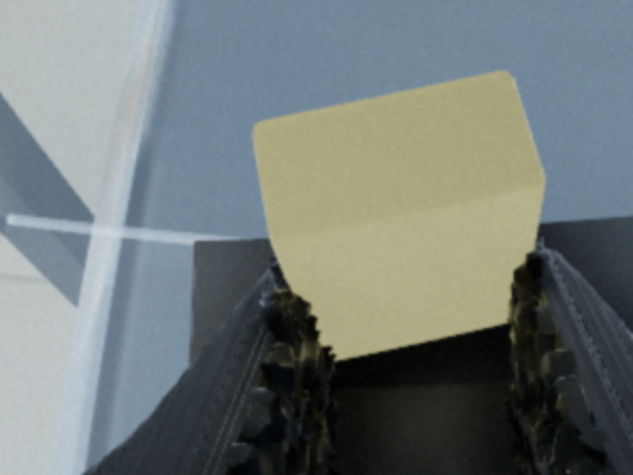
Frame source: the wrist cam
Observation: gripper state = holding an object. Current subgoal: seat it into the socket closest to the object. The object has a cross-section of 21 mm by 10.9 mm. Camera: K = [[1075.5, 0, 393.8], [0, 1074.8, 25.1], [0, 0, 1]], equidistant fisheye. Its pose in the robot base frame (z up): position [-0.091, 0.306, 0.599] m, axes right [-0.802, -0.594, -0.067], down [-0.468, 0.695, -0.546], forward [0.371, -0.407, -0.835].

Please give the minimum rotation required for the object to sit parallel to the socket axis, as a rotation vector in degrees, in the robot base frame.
[-1, 0, 0]
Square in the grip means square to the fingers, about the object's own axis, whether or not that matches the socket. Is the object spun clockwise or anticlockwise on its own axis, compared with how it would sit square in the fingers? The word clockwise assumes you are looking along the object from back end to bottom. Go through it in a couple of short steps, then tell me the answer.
Across its bottom, its midline runs from (309, 317) to (511, 272)
Square in the fingers, that would run from (308, 299) to (514, 290)
So it's rolled about 11° anticlockwise
Answer: Anticlockwise
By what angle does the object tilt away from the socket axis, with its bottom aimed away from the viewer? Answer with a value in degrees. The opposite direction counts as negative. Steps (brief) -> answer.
If it were straight, the object would be seen about 19° from end-on
It's seen about 20° from end-on
Its back end leans 20 - 19 = 1° away from the viewer, so its bottom points toward the viewer
Answer: -1
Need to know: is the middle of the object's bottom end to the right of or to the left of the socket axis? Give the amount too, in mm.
0.6 mm left
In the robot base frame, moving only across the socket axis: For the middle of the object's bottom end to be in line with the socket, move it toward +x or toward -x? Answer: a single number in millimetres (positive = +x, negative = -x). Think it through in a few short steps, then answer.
Move to the right ≈ 0.6 mm, along [-0.71, -0.70, 0.00]
Move away from the viewer ≈ -2.0 mm, along [0.70, -0.71, 0.00]
x: 0.6 × -0.71 + -2.0 × 0.7 = -1.8 mm
Answer: -1.8
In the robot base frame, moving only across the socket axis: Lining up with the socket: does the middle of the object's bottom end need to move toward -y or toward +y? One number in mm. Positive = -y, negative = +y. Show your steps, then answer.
Move to the right ≈ 0.6 mm, along [-0.71, -0.70, 0.00]
Move away from the viewer ≈ -2.0 mm, along [0.70, -0.71, 0.00]
y: 0.6 × -0.7 + -2.0 × -0.71 = 1.0 mm
Answer: -1.0
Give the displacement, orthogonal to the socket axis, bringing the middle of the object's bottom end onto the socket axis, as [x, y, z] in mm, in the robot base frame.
[-1.8, 1.0, 0.0]
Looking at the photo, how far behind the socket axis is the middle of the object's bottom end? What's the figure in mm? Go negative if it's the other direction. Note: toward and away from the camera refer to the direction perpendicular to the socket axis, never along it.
2.0
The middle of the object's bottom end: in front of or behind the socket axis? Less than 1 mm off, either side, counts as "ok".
Behind
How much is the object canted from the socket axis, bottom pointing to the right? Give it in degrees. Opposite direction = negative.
-1
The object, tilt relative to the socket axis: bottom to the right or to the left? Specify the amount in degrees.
1 degree left
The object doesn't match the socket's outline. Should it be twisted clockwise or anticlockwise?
clockwise
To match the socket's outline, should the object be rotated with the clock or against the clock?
with
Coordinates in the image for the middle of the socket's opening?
(422, 326)
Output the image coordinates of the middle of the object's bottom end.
(411, 295)
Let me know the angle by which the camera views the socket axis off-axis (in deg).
17
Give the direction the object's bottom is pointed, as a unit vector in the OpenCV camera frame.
[0.05, 0.56, 0.83]
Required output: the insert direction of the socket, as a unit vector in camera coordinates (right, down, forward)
[0.07, 0.55, 0.83]
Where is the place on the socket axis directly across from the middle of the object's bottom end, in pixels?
(420, 312)
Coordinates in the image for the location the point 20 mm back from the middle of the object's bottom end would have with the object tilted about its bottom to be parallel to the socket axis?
(398, 220)
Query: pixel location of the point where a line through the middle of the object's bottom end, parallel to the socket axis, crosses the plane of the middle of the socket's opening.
(413, 309)
